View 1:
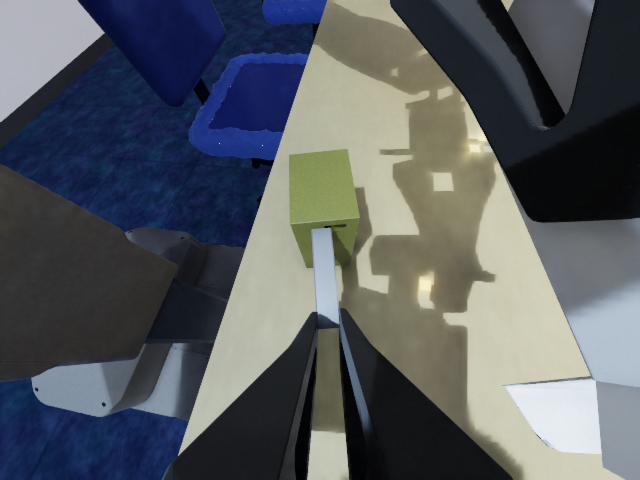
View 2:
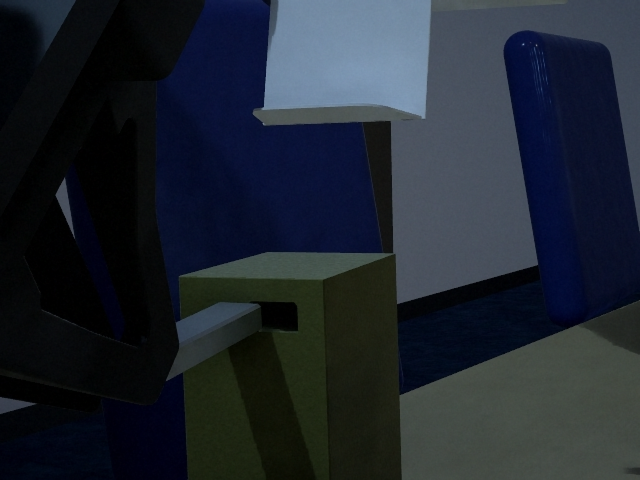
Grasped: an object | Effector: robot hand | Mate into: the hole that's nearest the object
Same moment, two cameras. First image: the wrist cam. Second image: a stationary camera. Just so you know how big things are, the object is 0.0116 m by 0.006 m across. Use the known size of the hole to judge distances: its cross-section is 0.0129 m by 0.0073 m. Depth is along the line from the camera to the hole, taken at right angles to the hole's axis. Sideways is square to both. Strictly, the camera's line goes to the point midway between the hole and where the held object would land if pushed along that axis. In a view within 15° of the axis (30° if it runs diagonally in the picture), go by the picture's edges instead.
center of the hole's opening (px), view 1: [335, 228]
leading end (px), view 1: [321, 230]
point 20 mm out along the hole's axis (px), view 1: [339, 260]
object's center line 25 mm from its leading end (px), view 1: [324, 272]
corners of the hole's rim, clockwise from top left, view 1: [324, 226], [346, 223], [346, 230], [324, 232]
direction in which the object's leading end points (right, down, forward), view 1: [-0.07, -0.92, 0.38]
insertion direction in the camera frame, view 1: [-0.07, -0.90, 0.43]
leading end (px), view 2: [239, 315]
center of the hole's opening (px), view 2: [272, 317]
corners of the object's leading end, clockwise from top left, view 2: [217, 302], [260, 303], [262, 328], [218, 326]
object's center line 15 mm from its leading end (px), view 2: [210, 329]
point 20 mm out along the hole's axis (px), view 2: [235, 331]
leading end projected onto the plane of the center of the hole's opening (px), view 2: [241, 314]
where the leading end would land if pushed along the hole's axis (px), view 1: [321, 229]
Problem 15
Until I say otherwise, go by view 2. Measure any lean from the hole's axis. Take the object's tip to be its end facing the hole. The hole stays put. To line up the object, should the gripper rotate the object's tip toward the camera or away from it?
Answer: Rotate the tip 2° away from the camera.
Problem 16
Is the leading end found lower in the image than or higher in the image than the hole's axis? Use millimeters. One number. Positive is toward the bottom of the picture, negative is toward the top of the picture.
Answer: -3
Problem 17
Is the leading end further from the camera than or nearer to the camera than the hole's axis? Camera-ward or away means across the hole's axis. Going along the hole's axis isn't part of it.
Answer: further
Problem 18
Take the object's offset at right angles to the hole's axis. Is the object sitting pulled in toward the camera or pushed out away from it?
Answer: Pushed out away from the camera, 8 mm.
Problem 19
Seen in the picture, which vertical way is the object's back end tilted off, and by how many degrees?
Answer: Down, 3°
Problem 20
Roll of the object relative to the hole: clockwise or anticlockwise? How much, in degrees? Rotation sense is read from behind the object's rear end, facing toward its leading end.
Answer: clockwise, 1 deg
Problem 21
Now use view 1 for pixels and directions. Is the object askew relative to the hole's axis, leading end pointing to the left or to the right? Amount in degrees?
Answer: 0 deg
